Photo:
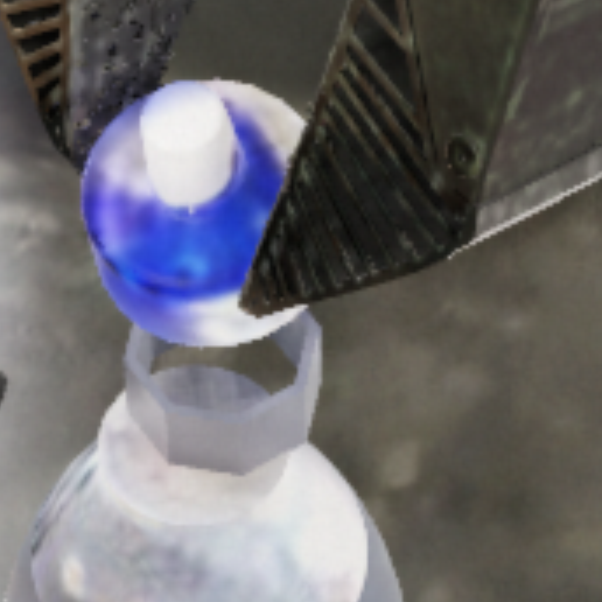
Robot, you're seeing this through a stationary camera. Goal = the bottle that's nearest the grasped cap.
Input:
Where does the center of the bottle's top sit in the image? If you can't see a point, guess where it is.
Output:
[221, 343]
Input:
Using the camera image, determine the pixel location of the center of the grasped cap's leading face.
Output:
[217, 242]
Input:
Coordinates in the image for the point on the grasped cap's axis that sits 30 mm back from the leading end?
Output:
[183, 119]
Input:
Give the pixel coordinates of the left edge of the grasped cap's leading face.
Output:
[96, 253]
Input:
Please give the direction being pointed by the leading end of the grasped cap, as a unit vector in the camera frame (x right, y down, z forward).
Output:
[0.11, 0.47, 0.88]
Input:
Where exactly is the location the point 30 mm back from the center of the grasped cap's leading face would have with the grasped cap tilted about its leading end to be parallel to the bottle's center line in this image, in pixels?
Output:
[211, 95]
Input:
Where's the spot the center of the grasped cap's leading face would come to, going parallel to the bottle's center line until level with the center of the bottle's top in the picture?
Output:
[220, 310]
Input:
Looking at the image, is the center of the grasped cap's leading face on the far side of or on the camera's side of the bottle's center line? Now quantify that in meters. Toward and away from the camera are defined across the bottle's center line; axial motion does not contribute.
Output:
far side, 0.0050 m
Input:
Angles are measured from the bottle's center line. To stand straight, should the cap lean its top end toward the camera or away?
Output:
away
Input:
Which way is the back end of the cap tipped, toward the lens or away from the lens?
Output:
Toward the lens
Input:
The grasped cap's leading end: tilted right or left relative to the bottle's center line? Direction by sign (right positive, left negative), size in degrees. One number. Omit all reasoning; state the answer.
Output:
6.6
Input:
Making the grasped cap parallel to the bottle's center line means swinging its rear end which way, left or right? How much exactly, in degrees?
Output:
right, 6.6 degrees
